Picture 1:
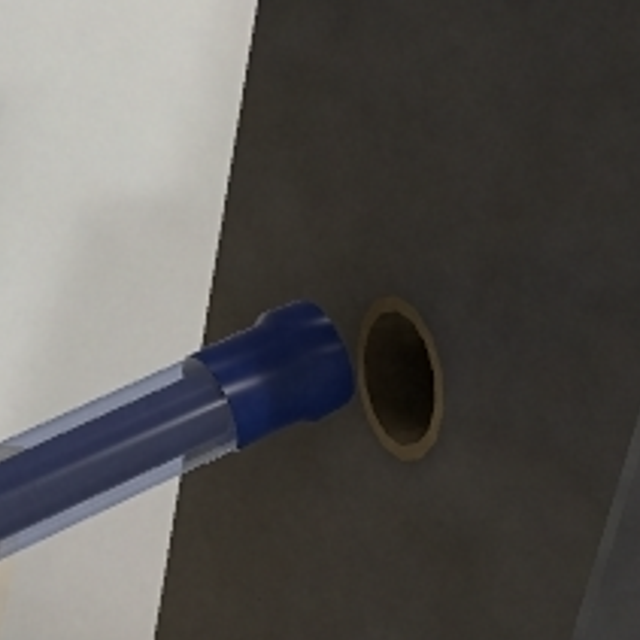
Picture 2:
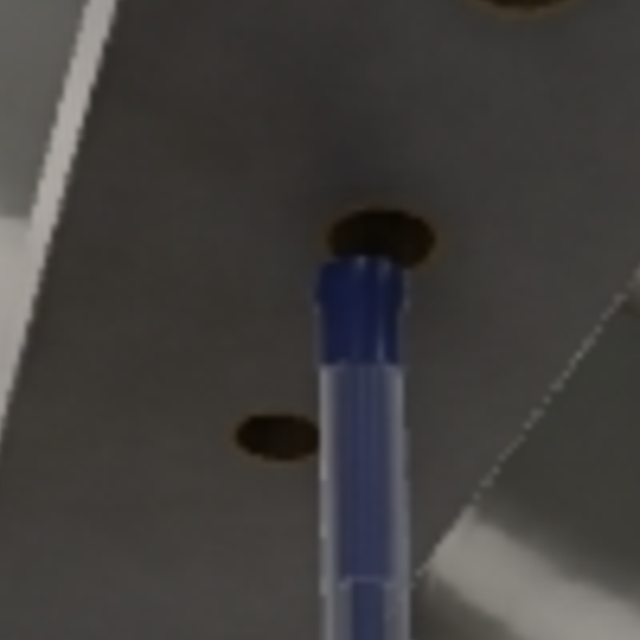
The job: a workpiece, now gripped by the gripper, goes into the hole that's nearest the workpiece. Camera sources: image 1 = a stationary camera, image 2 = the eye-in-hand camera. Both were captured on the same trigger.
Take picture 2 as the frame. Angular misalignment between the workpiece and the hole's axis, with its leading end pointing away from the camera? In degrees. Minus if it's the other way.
-16

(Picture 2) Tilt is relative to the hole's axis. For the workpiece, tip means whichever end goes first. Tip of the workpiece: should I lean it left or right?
Right.

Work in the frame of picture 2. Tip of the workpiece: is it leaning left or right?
Left.

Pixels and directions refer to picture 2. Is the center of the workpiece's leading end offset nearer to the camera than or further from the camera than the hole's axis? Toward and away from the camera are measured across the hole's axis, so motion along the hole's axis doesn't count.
nearer

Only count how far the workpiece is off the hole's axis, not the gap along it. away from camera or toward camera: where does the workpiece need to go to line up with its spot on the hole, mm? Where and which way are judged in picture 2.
away from camera, 2.3 mm
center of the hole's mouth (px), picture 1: (398, 378)
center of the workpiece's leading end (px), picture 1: (322, 352)
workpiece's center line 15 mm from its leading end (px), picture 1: (150, 431)
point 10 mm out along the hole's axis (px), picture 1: (284, 396)
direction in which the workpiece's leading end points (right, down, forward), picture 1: [0.81, -0.39, 0.44]
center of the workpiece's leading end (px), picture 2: (359, 273)
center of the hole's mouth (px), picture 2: (381, 241)
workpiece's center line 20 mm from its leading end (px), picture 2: (363, 476)
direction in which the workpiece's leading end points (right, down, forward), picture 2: [-0.04, -0.88, 0.47]
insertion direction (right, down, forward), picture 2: [-0.03, -0.72, 0.69]
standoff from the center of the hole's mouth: 5.7 mm
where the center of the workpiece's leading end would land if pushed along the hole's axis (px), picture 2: (360, 226)
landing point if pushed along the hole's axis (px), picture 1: (386, 342)

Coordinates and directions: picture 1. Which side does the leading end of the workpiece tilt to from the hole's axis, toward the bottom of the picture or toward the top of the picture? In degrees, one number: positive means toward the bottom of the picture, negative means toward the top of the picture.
-15

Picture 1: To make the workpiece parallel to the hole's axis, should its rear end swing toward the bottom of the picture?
no
